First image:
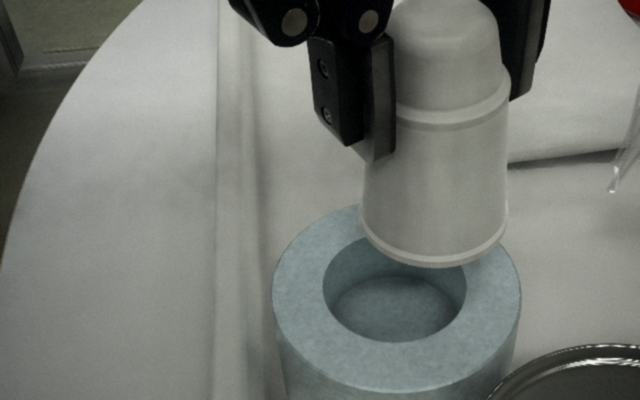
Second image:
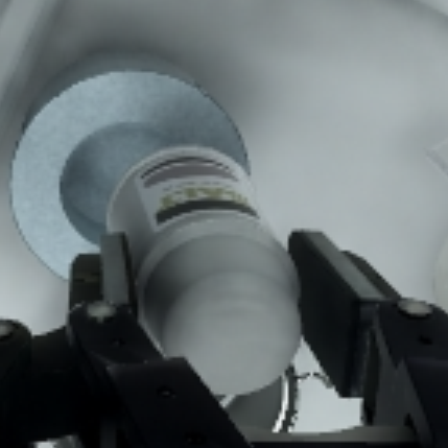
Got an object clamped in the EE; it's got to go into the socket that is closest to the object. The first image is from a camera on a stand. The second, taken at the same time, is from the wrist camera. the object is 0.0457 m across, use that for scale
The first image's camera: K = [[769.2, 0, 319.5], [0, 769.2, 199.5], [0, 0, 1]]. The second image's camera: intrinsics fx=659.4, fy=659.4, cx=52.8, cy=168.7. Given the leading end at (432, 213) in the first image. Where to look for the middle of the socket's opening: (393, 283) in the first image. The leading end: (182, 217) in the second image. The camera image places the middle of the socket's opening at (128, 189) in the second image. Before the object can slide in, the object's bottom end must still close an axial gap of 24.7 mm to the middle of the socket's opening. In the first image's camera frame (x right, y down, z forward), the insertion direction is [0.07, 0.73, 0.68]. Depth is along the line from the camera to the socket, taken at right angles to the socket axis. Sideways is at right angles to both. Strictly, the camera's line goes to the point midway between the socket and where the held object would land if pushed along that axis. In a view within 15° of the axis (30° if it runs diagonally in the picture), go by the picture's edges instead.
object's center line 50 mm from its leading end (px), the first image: (437, 80)
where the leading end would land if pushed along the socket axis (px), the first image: (430, 266)
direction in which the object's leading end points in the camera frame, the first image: [0.07, 0.72, 0.69]
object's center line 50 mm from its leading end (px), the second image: (215, 296)
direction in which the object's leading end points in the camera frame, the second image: [0.03, -0.30, 0.95]
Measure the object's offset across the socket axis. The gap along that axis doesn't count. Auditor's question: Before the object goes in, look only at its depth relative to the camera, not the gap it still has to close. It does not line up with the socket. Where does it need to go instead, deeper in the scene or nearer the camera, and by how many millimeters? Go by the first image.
Nearer the camera, 7.9 mm
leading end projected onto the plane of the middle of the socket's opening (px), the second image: (170, 190)
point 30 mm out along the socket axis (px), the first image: (393, 218)
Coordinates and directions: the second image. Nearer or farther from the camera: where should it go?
nearer
